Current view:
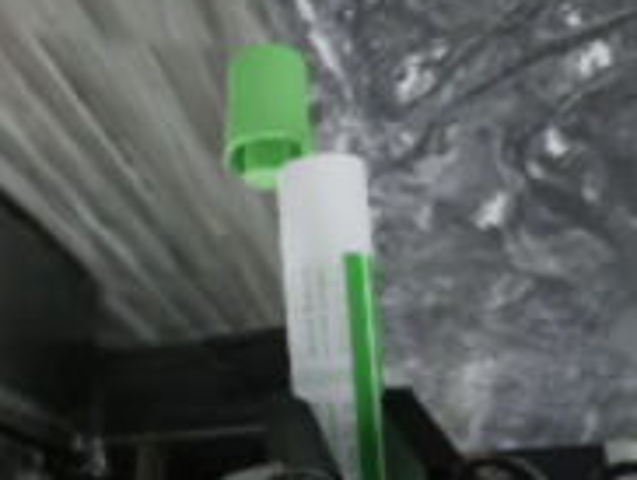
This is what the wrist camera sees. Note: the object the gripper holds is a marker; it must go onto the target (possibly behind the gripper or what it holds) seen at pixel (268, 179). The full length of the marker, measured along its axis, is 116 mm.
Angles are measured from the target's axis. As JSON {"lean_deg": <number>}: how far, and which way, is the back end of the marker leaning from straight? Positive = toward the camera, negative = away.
{"lean_deg": -13}
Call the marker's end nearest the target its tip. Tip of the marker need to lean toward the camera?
No
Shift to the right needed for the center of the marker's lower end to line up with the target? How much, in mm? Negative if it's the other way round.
-10.5
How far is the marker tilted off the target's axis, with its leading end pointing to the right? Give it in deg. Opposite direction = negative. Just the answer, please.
-3
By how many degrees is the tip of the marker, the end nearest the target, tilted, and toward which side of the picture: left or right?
3° to the left
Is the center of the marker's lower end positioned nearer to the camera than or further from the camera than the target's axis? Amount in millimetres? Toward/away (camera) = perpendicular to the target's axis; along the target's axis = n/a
Nearer, 12.7 mm
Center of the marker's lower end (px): (320, 166)
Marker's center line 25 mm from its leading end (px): (330, 293)
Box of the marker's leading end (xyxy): [276, 150, 364, 180]
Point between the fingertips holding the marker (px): (337, 438)
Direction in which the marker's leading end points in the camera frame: [-0.07, -1.00, 0.06]
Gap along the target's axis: 5.0 mm
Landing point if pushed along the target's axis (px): (319, 143)
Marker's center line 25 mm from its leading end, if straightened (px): (324, 285)
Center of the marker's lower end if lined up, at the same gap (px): (268, 200)
